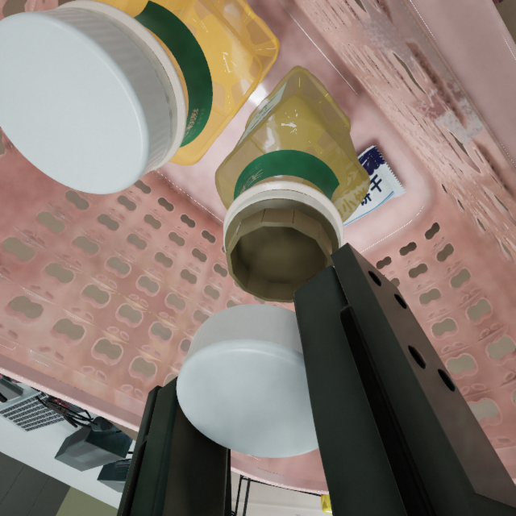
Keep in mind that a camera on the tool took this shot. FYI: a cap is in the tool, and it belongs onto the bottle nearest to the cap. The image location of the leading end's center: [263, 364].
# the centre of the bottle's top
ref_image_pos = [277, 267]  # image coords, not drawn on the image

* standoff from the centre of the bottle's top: 27.9 mm
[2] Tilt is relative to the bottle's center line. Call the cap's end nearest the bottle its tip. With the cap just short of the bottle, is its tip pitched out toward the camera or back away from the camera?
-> Back away from the camera
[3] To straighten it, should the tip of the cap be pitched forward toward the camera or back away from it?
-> The tip should be pitched forward toward the camera.
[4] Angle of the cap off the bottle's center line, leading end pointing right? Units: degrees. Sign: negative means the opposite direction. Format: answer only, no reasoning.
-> +1.4
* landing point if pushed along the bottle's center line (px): [274, 288]
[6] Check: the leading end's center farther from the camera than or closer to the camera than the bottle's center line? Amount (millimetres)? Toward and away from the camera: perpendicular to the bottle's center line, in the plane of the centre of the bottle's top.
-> farther, 9.5 mm
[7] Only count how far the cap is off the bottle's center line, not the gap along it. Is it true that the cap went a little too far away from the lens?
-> Yes
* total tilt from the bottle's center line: 12.5 deg
